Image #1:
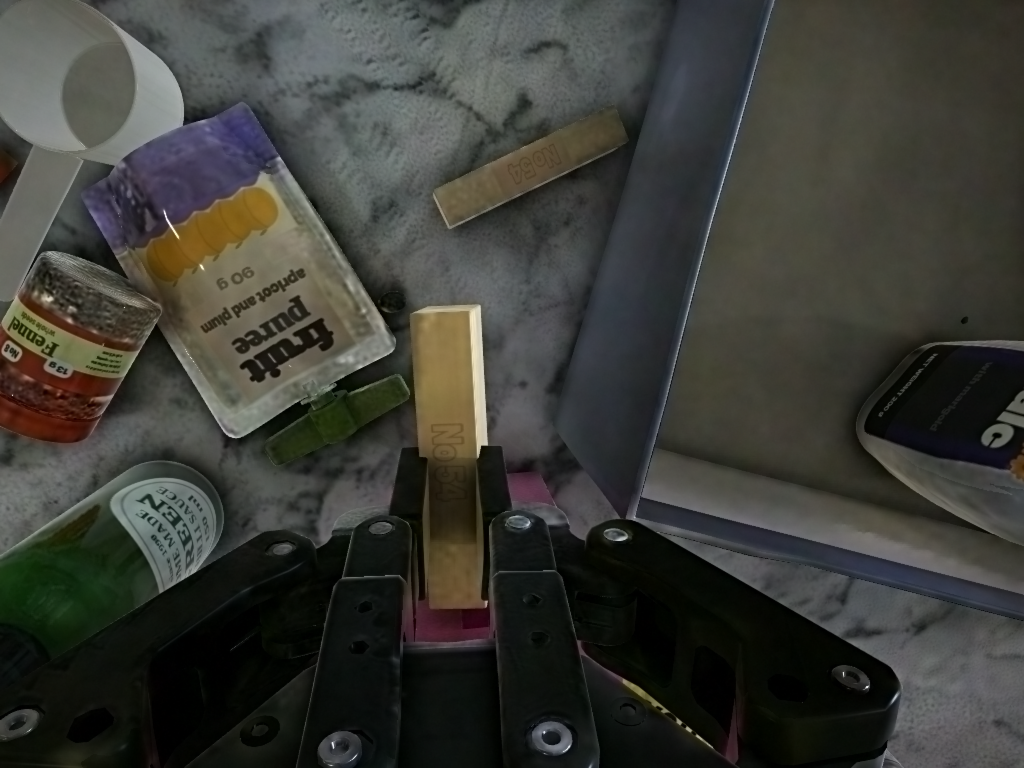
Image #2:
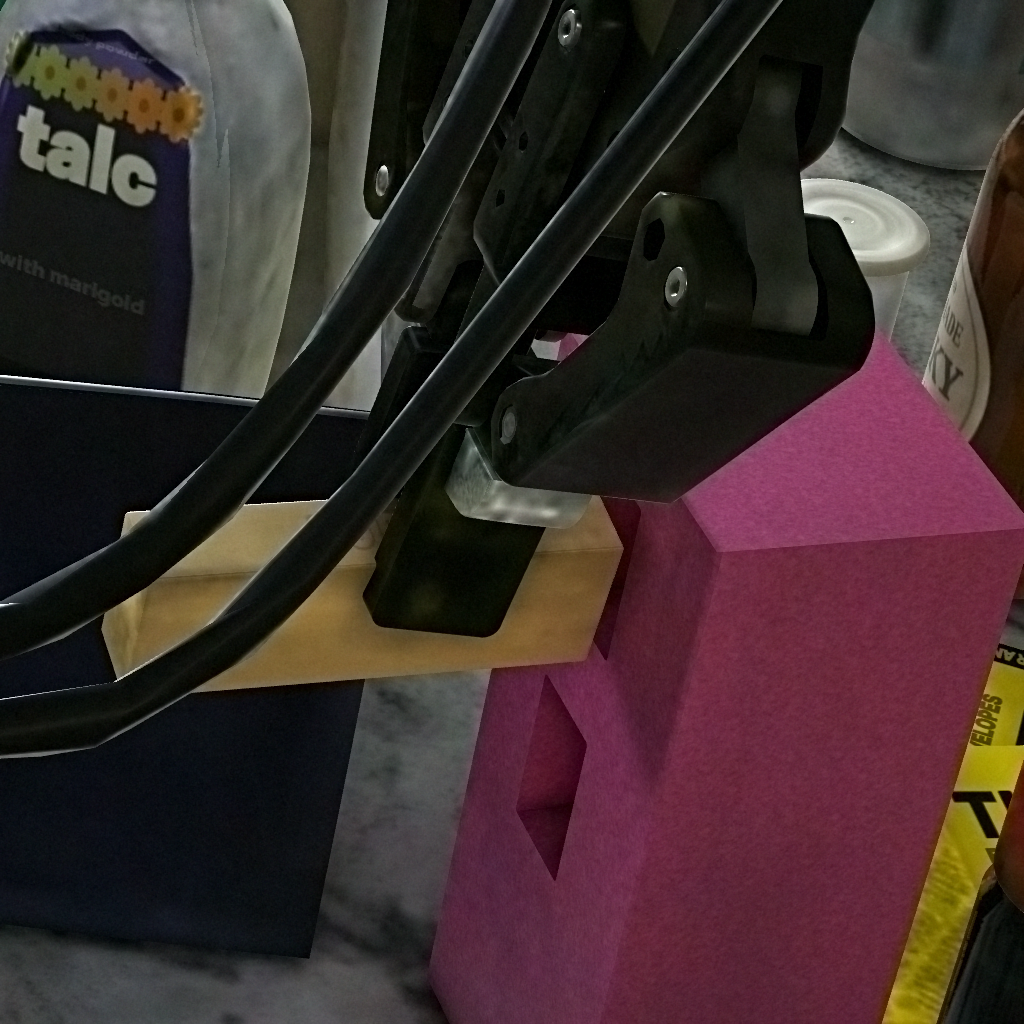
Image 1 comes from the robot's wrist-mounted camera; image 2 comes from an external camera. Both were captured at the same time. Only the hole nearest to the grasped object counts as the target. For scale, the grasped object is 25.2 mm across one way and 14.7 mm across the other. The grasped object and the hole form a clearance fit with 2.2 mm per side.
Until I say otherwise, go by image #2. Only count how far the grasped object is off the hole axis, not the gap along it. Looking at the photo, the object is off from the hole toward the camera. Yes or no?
Yes

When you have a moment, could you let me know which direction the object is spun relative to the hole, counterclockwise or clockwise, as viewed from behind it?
Clockwise

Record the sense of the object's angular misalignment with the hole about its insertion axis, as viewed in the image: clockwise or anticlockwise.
clockwise

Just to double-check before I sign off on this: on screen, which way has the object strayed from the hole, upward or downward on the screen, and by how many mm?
Downward, 3 mm

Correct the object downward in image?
No

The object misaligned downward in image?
Yes

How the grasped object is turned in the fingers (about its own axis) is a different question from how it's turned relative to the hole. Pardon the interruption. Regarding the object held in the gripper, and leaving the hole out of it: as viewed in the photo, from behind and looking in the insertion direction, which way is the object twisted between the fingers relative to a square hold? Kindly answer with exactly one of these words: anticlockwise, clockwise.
clockwise

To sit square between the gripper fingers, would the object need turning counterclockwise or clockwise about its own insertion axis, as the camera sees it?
Counterclockwise
